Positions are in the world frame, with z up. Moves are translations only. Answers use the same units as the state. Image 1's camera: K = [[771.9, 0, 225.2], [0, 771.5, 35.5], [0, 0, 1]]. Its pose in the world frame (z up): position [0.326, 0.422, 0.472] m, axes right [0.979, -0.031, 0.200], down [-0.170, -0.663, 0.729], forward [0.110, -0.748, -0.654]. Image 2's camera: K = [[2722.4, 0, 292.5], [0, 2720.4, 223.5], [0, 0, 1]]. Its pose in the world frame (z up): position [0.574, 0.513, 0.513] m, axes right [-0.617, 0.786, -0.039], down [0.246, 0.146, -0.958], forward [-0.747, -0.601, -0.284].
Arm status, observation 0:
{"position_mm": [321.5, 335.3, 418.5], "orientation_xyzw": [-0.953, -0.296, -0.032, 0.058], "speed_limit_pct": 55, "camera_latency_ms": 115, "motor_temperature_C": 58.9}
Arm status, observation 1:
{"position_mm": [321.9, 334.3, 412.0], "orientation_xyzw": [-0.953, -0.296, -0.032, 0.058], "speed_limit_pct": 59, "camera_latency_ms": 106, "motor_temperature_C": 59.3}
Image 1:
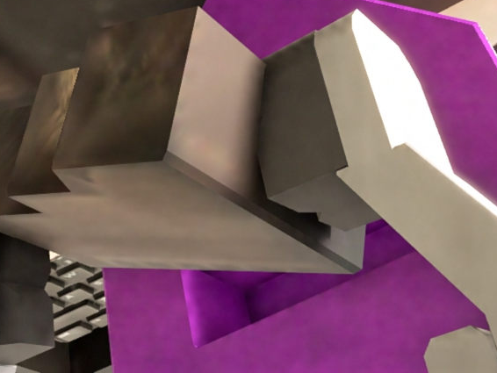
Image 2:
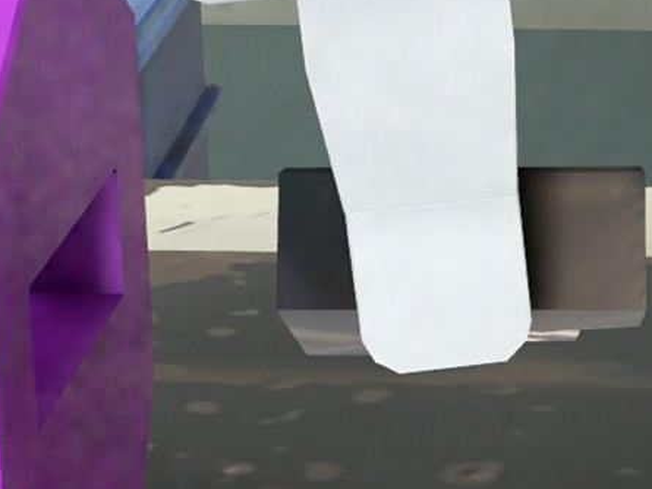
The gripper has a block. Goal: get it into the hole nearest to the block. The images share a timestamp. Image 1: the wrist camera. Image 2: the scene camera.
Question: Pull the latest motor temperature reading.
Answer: 59.3 C
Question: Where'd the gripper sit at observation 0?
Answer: [321.5, 335.3, 418.5]
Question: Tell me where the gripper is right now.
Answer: [321.9, 334.3, 412.0]
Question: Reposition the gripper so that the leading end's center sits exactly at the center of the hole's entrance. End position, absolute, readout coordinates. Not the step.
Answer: [336.7, 313.2, 409.6]
